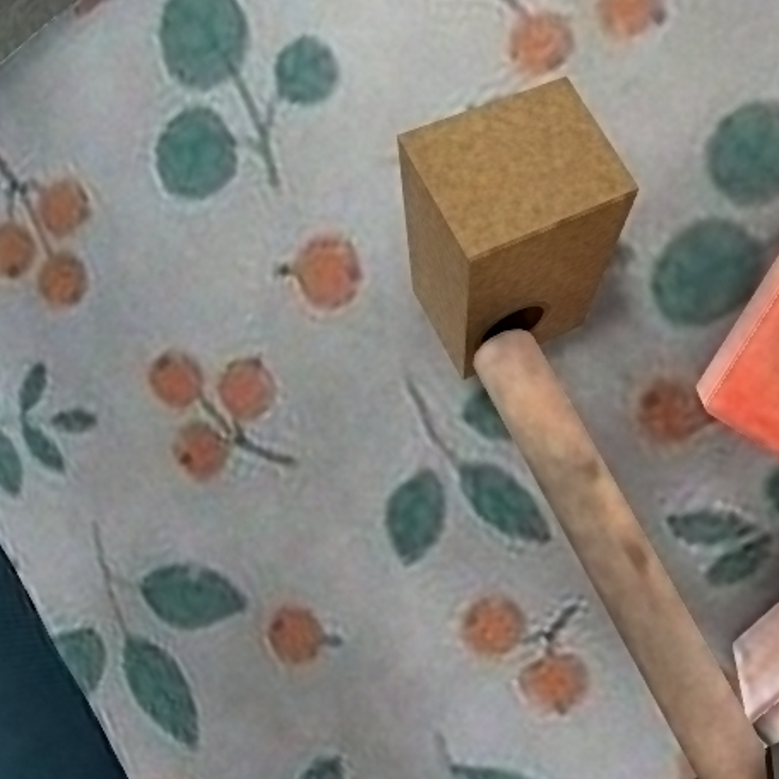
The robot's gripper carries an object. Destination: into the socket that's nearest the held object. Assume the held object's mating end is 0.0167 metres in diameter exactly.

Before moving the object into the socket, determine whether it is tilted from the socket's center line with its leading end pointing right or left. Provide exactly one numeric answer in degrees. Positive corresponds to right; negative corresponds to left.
1
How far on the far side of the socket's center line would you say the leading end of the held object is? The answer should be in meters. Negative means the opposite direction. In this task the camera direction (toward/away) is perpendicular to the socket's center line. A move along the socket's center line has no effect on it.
-0.008
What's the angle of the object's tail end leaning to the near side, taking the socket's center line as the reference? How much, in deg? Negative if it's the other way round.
-3
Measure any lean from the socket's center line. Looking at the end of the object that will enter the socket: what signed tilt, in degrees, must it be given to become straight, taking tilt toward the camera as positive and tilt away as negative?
-3°
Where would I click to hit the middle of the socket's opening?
[512, 327]
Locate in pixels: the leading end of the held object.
[496, 338]
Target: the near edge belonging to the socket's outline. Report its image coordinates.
[506, 315]
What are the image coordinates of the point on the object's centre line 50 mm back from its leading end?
[593, 513]
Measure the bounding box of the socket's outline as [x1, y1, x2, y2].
[481, 306, 543, 347]
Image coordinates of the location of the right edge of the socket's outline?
[543, 309]
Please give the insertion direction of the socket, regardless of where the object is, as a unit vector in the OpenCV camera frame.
[-0.49, -0.85, 0.19]
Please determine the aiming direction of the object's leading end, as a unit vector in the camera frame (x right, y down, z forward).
[-0.48, -0.87, 0.15]
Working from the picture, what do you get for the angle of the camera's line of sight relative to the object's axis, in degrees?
73°
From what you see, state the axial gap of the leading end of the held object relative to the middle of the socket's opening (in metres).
0.003 m
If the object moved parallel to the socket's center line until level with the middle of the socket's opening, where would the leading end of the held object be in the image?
[489, 327]
